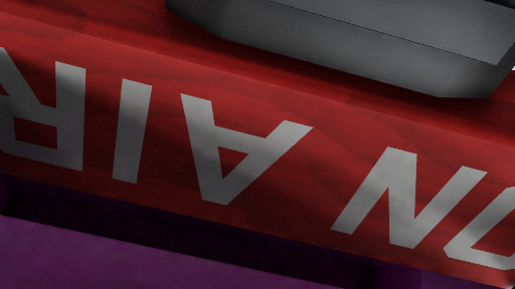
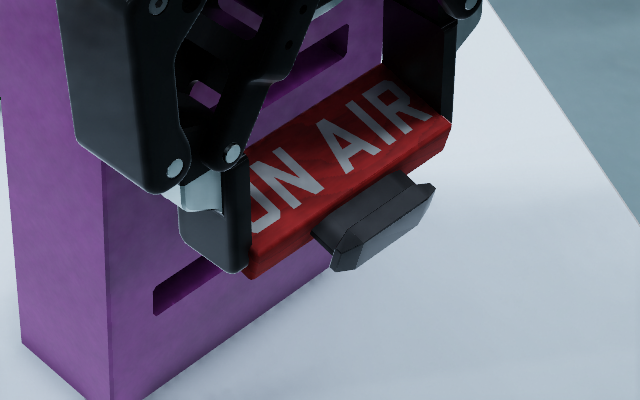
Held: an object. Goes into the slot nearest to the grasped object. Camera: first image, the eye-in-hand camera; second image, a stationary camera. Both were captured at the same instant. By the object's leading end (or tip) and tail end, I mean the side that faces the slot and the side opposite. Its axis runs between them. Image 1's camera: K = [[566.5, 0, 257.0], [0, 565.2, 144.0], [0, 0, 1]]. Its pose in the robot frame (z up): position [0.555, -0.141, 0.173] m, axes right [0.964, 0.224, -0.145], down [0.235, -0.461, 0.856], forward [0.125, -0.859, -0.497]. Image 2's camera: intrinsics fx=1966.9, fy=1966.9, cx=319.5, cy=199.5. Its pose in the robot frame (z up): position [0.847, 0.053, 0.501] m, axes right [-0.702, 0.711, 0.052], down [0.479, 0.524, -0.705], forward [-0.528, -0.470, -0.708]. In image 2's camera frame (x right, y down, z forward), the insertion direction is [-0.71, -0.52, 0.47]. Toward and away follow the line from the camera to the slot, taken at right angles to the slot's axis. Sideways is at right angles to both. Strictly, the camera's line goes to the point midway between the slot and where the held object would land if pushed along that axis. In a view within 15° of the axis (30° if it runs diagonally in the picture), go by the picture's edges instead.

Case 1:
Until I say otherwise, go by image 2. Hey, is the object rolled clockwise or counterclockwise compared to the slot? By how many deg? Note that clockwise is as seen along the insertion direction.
0 degrees

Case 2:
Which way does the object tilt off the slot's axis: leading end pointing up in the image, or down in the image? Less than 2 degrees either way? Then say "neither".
Up

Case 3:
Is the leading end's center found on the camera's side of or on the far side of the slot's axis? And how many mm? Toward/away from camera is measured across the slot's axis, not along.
Camera's side, 4.6 mm

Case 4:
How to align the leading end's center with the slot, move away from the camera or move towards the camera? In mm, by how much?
Away, 4.6 mm

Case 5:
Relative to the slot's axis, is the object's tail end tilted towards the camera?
No

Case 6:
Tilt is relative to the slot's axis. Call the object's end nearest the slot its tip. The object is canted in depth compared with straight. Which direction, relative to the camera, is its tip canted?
Toward the camera
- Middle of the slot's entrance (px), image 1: (209, 220)
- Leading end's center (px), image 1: (261, 199)
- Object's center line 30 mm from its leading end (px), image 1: (341, 33)
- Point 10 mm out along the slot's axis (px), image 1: (219, 197)
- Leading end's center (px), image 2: (283, 133)
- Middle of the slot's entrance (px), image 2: (253, 98)
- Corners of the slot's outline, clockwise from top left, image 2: (150, 145), (349, 21), (346, 56), (151, 179)
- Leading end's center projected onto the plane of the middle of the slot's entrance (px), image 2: (239, 101)
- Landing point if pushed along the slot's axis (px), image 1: (237, 238)
